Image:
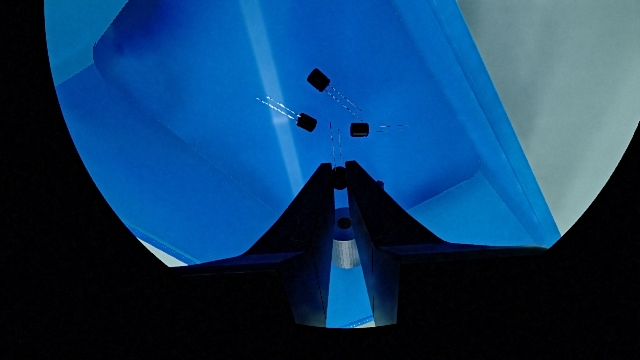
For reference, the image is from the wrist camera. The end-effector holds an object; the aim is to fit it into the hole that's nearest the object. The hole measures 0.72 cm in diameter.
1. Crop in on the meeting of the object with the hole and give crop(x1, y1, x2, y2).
crop(260, 100, 440, 280)
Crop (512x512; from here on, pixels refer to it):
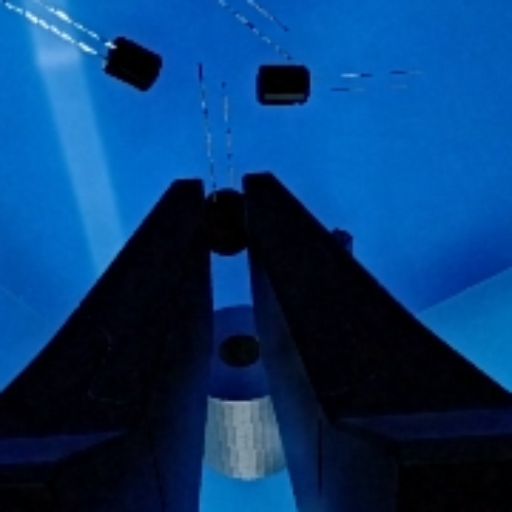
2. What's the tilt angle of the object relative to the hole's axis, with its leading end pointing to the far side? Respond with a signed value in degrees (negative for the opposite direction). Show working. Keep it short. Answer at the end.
Leading end at (229, 244)
20 mm back along its center line: (217, 124)
If it were straight, that would be at (216, 128)
The difference has a component of 3.9 px to the far side
At about 4.23 px/mm, that's 3.9 / 4.23 = 0.9 mm
Its back end leans asin(0.9 / 20) = 3° that way, so its leading end points to the near side
Answer: -3
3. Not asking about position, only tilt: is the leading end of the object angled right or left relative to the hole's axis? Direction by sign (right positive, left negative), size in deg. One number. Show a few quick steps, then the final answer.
Leading end at (229, 244)
20 mm back along its center line: (217, 124)
If it were straight, that would be at (216, 128)
The difference has a component of 1.5 px right
At about 7.69 px/mm, that's 1.5 / 7.69 = 0.2 mm
Its back end leans asin(0.2 / 20) = 1° that way, so its leading end points left
Answer: -1
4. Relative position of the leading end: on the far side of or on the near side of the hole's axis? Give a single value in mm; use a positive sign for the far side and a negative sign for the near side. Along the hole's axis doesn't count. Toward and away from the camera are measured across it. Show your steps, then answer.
Leading end at (229, 244), hole at (240, 350)
Gap along the axis ≈ 25.3 mm
Pushed straight in, it lands at (241, 360)
Its miss has a component of 10.1 px to the near side
Scale that way ≈ 4.61 px/mm
Offset = 10.1 / 4.61 = 2.2 mm
Answer: -2.2
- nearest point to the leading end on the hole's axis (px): (227, 234)
